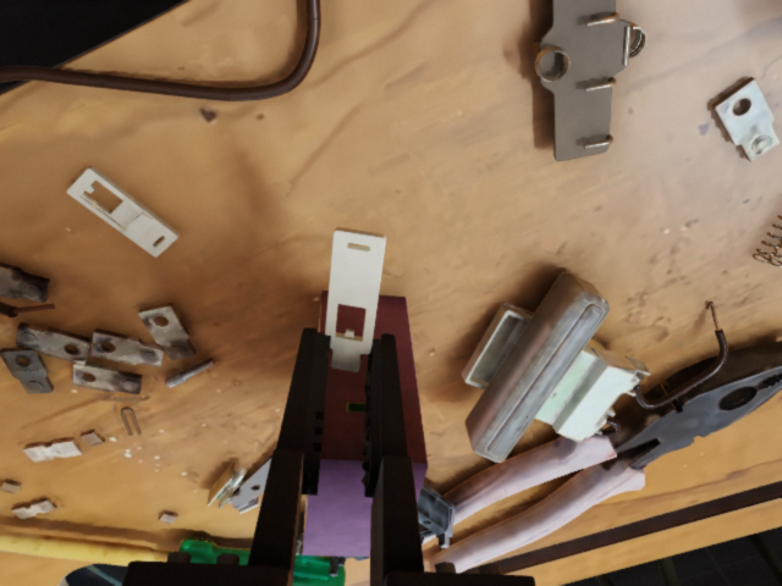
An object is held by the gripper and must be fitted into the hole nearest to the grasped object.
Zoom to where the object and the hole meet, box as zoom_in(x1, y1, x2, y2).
zoom_in(240, 210, 540, 510)
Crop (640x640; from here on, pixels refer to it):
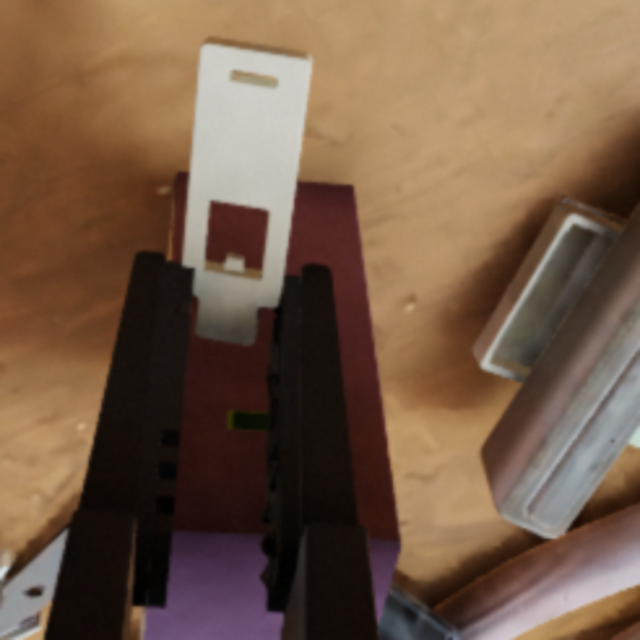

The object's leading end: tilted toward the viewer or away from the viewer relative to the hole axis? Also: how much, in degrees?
8° toward

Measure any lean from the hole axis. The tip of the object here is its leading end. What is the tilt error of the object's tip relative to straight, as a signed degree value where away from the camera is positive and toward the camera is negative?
-8°

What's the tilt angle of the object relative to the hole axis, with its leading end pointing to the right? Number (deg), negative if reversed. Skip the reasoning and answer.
+2

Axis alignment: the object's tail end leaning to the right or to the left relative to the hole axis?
Left

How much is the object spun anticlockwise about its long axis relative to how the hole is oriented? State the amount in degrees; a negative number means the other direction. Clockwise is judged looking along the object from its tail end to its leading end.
-11

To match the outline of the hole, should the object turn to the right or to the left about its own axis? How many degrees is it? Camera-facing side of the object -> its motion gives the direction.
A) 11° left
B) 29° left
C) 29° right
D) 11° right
D

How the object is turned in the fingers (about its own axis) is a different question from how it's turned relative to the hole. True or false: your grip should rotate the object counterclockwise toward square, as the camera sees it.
True

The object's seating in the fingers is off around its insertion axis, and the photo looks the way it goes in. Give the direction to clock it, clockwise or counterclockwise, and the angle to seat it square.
counterclockwise, 9°

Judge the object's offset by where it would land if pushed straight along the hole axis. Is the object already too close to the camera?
Yes
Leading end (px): (225, 336)
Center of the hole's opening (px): (279, 422)
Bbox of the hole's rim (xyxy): [232, 411, 327, 433]
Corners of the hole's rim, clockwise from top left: (232, 411), (325, 416), (327, 433), (232, 428)
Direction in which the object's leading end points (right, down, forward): [-0.13, 0.87, 0.47]
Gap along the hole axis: 18.1 mm
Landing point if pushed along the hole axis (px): (212, 433)
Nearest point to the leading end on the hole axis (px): (297, 326)
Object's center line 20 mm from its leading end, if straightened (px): (242, 212)
